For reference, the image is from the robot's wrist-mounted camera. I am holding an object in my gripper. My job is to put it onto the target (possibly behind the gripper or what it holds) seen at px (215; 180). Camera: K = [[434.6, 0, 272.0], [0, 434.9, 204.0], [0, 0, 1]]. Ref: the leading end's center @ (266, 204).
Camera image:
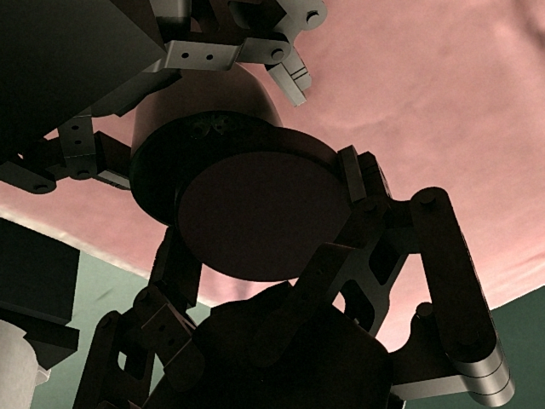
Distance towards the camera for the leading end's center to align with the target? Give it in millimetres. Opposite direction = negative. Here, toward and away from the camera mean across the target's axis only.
11.2
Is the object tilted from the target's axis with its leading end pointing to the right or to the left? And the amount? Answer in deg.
10° right
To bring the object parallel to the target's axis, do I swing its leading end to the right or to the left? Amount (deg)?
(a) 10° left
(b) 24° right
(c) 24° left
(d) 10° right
a
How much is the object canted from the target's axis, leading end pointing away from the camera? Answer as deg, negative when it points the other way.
9
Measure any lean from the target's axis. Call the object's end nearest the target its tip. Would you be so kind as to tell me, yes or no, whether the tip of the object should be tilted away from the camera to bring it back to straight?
No
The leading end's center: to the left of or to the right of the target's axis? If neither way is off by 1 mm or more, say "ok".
Right
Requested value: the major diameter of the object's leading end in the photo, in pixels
181
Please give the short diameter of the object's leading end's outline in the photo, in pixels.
139
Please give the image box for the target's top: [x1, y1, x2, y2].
[129, 112, 297, 233]
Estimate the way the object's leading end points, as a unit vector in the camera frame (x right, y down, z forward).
[-0.01, -0.64, 0.77]
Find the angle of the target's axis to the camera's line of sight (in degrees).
44
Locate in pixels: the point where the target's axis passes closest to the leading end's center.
(218, 197)
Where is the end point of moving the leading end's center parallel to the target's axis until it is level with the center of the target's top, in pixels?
(261, 188)
